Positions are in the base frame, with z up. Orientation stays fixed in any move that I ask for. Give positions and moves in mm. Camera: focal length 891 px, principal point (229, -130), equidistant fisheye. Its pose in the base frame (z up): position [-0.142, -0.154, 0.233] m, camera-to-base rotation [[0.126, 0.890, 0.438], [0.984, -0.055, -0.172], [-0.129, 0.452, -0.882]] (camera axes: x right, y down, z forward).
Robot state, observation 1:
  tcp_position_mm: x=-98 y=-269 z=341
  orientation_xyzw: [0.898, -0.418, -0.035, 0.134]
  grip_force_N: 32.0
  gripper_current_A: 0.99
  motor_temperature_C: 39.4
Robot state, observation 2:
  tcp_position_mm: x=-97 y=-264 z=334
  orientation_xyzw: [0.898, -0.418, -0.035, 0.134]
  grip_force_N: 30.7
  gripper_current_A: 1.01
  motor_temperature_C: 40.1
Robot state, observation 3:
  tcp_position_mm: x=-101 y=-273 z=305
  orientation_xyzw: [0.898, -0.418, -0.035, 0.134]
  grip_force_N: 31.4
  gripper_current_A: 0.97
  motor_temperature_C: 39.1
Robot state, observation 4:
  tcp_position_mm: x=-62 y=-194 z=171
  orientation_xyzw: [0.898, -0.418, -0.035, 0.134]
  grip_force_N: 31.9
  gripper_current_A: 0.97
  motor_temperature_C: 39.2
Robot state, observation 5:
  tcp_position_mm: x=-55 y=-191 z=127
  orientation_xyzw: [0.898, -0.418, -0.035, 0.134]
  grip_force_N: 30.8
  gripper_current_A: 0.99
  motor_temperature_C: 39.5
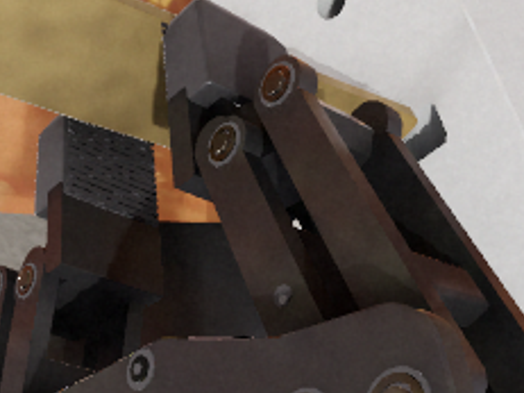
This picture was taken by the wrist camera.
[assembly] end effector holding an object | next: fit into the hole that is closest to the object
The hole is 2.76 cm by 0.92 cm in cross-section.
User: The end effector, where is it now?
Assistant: x=-55 y=-191 z=127
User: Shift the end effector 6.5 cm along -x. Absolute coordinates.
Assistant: x=-120 y=-191 z=127
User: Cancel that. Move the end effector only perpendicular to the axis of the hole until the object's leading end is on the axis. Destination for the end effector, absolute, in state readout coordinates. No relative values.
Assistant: x=-55 y=-190 z=128
